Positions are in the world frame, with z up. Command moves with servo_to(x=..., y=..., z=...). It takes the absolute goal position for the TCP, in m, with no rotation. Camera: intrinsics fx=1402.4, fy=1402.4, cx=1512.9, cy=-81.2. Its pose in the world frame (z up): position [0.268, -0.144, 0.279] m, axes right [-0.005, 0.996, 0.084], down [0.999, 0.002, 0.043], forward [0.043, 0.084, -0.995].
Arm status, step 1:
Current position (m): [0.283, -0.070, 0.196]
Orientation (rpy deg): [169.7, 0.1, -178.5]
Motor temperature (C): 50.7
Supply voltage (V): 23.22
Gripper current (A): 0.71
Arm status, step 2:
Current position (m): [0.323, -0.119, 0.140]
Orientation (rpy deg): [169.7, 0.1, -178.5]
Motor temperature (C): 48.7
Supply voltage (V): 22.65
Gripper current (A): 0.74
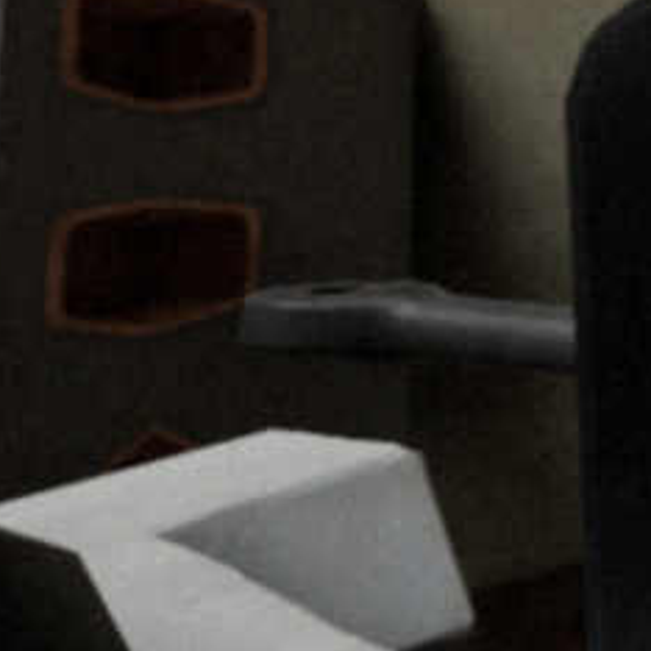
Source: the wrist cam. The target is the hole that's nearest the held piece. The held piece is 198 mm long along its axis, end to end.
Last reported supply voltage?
22.65 V

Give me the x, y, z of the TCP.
[0.323, -0.119, 0.140]

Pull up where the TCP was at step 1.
[0.283, -0.070, 0.196]

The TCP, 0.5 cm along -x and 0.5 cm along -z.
servo_to(x=0.318, y=-0.119, z=0.135)
